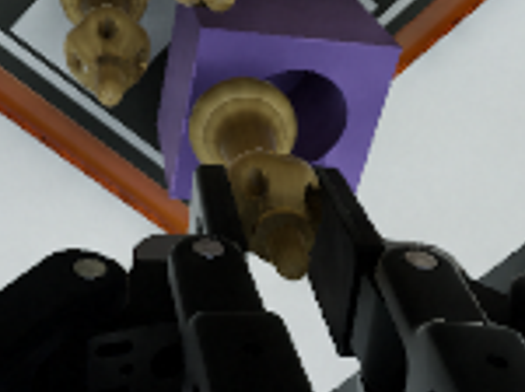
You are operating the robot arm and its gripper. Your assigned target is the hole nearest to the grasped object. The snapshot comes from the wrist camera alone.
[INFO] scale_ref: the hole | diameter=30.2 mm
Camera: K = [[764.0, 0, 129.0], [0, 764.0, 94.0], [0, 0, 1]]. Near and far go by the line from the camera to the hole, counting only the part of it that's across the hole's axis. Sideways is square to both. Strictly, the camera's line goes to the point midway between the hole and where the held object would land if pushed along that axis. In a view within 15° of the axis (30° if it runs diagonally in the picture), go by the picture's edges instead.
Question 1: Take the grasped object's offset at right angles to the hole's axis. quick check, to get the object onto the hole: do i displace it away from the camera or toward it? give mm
away from the camera, 8.4 mm

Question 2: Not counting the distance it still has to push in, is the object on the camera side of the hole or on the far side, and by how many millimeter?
On the camera side, 8.4 mm.

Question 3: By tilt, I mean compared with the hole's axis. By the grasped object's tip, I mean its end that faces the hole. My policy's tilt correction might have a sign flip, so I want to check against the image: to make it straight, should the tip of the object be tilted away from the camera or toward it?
The tip should be tilted toward the camera.

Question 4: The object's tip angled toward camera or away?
away

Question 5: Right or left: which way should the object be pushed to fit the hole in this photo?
It should be pushed to the right.

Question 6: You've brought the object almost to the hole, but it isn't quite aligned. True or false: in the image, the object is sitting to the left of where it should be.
True

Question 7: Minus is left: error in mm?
-12.5 mm
